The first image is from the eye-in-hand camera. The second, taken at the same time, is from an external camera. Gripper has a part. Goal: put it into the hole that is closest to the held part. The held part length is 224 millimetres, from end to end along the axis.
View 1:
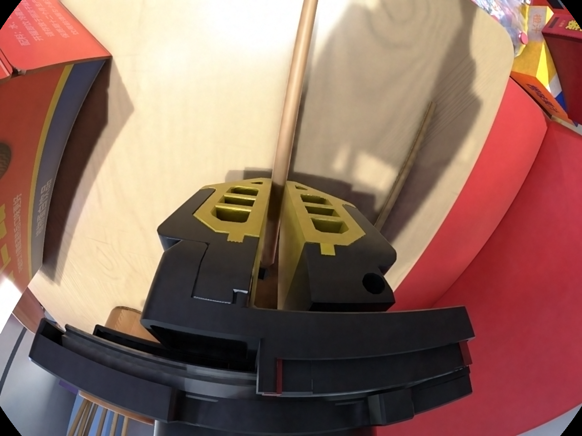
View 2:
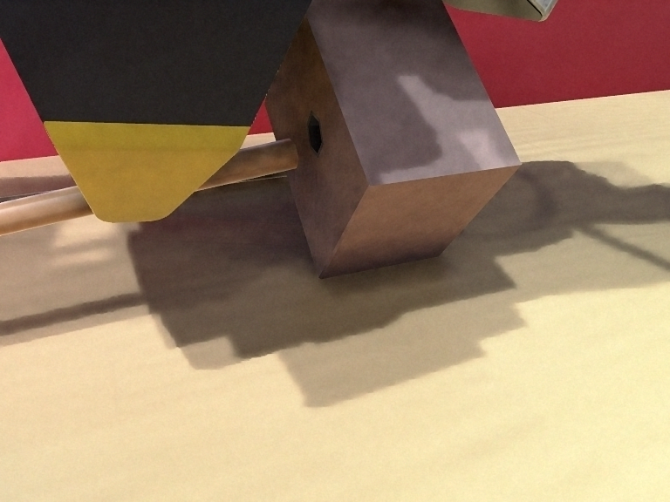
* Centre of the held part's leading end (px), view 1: [267, 261]
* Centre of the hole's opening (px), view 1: [260, 273]
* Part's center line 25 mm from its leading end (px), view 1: [272, 225]
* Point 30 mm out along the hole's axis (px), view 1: [268, 234]
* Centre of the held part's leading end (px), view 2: [292, 153]
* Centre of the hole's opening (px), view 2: [314, 134]
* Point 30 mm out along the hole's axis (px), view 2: [194, 146]
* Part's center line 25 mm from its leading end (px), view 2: [197, 174]
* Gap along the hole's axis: 5 mm
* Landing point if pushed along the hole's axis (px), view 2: [311, 151]
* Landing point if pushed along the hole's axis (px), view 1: [265, 267]
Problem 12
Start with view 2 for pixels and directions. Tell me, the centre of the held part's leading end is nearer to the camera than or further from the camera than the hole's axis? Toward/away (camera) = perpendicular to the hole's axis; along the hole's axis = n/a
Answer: Further
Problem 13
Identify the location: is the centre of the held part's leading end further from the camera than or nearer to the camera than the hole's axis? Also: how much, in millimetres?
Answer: 4 mm further
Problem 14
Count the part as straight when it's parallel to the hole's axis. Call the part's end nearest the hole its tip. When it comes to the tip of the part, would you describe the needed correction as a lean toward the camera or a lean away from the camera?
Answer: Toward
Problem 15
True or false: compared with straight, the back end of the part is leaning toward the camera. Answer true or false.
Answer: true
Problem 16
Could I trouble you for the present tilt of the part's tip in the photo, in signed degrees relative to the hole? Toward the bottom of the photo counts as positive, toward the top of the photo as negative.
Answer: -6°
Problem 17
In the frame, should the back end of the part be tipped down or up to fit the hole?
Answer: up
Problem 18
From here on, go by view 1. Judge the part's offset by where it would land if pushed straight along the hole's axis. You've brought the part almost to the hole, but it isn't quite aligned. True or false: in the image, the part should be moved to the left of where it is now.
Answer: True
